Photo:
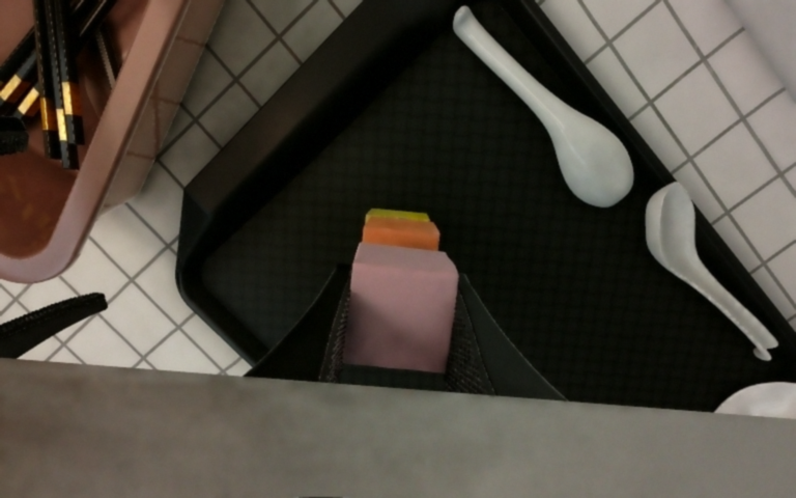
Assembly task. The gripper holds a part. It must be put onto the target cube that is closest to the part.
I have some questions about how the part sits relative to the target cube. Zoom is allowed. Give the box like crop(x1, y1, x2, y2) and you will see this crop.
crop(310, 180, 490, 360)
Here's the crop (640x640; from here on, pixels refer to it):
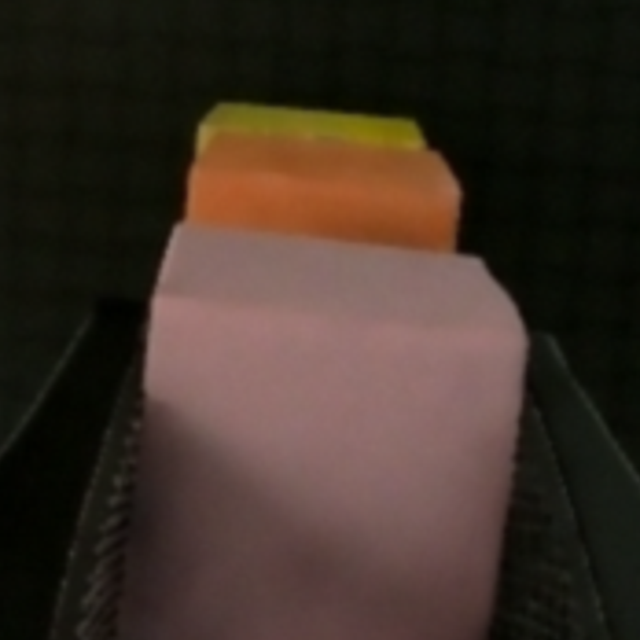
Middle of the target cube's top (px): [313, 310]
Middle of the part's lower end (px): [309, 385]
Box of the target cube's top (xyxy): [169, 163, 462, 451]
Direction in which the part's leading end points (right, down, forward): [-0.04, -0.20, 0.98]

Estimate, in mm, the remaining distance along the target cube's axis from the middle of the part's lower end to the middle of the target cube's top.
Unclear from nearly end-on: roughly 9 to 28 mm. A side view would help.
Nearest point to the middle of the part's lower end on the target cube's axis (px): [308, 361]

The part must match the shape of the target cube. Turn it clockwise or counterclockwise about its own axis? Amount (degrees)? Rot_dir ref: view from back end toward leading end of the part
Counterclockwise, 2 degrees

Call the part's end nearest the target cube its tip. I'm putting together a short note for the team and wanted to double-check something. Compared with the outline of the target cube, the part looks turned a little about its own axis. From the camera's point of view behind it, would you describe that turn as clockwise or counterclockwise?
Clockwise

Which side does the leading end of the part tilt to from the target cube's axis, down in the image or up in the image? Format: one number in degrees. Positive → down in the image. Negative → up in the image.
0

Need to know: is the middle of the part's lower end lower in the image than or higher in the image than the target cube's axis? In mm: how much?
Lower, 2.8 mm

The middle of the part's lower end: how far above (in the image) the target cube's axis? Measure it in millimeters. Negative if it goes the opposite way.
-2.8

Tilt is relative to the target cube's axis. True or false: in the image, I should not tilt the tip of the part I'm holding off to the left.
True

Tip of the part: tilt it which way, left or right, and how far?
4° to the right
